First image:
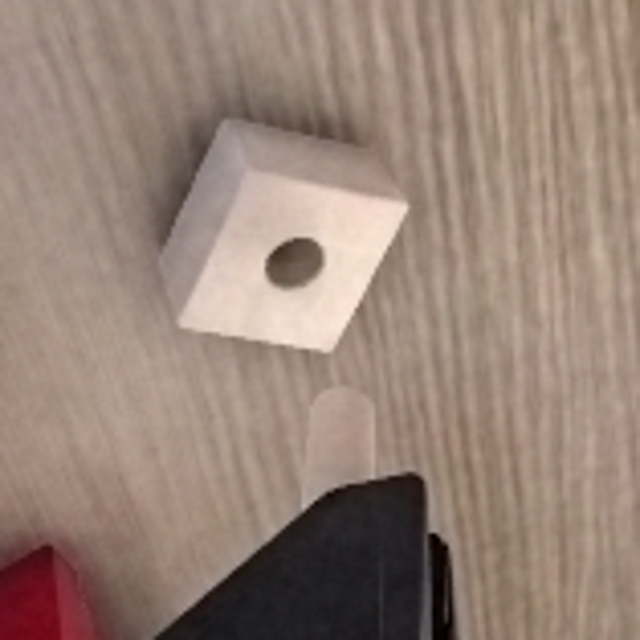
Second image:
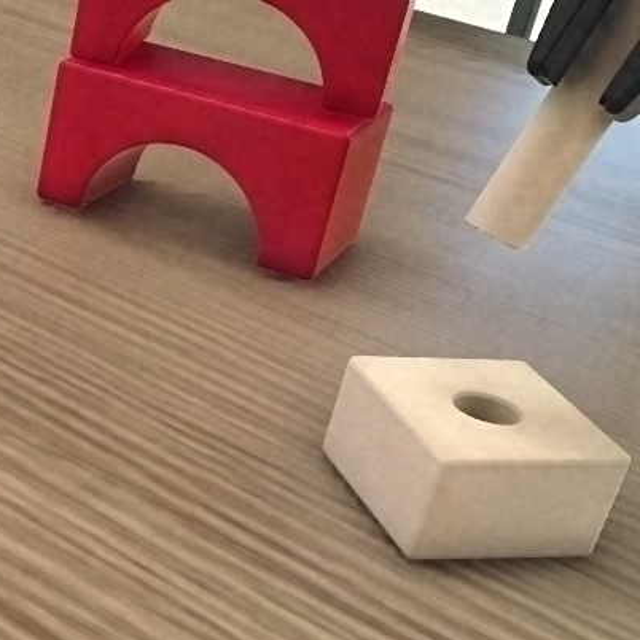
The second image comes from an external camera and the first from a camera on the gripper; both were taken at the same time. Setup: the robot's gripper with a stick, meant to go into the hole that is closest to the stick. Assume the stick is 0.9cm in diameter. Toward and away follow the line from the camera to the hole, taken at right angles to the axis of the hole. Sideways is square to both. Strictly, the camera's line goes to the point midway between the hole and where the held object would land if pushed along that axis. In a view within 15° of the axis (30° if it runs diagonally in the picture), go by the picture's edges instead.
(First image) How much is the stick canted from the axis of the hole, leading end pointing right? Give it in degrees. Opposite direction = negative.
17.8
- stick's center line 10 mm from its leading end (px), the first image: (339, 464)
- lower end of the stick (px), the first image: (342, 411)
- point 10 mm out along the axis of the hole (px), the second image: (511, 344)
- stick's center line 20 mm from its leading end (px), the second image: (581, 105)
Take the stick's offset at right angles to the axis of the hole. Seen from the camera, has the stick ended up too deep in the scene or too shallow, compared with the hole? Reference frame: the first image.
Too deep
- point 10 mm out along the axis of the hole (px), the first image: (315, 307)
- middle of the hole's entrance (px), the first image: (295, 265)
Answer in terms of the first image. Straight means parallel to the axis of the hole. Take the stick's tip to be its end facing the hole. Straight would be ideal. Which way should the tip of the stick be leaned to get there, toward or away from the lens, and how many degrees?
Toward the lens, 11.8°
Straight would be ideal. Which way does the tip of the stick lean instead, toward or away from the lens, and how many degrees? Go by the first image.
Away from the lens, 11.8°
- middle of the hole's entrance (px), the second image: (488, 406)
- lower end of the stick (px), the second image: (493, 236)
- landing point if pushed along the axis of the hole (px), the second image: (443, 382)
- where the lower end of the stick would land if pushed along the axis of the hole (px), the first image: (296, 304)
